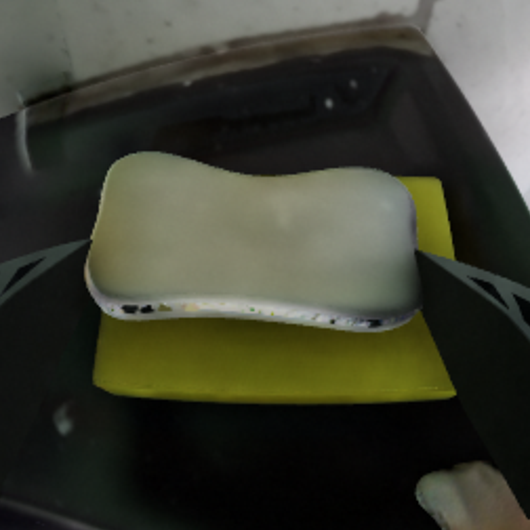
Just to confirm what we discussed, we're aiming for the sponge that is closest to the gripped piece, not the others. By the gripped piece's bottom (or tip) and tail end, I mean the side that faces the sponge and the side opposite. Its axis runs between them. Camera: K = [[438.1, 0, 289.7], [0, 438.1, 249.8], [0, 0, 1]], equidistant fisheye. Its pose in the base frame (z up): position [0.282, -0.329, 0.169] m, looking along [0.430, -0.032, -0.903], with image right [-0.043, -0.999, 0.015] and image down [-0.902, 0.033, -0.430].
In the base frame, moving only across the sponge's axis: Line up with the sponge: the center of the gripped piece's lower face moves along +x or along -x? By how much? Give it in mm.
-x, 3 mm
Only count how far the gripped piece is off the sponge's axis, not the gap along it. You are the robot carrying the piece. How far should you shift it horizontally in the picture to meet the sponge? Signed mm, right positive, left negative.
+6 mm
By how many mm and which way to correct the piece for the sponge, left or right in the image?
6 mm right
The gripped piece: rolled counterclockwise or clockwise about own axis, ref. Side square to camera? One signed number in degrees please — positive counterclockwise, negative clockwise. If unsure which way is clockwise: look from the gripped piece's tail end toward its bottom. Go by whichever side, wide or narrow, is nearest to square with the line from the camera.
+4.1
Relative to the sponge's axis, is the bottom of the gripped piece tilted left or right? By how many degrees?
Left, 6.0°
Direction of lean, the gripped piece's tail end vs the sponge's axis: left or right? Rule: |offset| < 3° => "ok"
Right
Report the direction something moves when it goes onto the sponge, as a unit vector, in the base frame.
[0.00, 0.00, -1.00]
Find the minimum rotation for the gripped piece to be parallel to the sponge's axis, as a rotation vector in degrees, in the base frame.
[-6, -4, 0]
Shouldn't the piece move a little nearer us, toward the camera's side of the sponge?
Yes
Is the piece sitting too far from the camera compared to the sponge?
Yes
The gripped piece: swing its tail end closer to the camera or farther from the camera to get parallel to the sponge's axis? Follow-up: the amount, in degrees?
Closer, 3.9°
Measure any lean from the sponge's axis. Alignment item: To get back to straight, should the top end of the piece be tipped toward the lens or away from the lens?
The top end should be tipped 3.9° toward the lens.
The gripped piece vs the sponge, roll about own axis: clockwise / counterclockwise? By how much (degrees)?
Counterclockwise, 0.3°
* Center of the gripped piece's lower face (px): (259, 251)
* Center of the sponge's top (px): (282, 273)
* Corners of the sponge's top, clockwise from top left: (125, 173), (441, 175), (474, 390), (89, 388)
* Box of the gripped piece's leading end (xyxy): [96, 181, 415, 330]
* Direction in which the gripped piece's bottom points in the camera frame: [-0.11, 0.50, 0.86]
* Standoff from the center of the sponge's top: 9 mm
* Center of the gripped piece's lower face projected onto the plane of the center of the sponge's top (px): (261, 264)
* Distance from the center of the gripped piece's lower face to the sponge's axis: 7 mm
